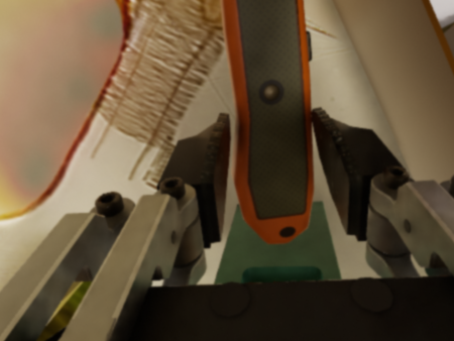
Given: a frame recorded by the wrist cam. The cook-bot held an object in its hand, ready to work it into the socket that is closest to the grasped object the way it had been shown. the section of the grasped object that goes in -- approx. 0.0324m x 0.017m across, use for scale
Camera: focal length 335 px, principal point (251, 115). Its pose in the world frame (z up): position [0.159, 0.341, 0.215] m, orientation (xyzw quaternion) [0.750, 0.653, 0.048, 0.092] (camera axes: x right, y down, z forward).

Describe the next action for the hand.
Tilt the object's back end 6° away from the camera, pivoting on its leading end. Twist it 15° clockwise, as seen from its back end. Shift the object 5.8 mm towards the camera. Then push it straight in.
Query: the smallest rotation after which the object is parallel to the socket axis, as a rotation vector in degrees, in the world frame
[0, -6, 0]
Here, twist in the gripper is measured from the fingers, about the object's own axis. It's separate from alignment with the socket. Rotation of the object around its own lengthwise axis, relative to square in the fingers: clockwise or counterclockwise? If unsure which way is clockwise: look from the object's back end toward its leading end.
Counterclockwise
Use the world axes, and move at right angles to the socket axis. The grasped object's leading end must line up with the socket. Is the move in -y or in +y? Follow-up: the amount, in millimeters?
0.2 mm -y
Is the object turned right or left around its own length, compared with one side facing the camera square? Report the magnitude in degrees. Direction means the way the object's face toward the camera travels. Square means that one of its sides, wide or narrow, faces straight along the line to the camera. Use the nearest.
11° right
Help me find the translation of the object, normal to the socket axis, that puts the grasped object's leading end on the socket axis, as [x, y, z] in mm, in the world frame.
[0.0, -0.2, 5.8]
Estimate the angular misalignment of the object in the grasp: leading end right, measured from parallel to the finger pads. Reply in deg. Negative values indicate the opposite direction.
2
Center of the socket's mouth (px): (281, 282)
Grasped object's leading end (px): (278, 236)
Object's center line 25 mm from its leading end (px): (274, 187)
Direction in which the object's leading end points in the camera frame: [0.10, 0.95, 0.29]
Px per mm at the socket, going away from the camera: 1.5
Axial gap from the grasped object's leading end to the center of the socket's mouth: 19.6 mm
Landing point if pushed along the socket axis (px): (281, 273)
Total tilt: 6°
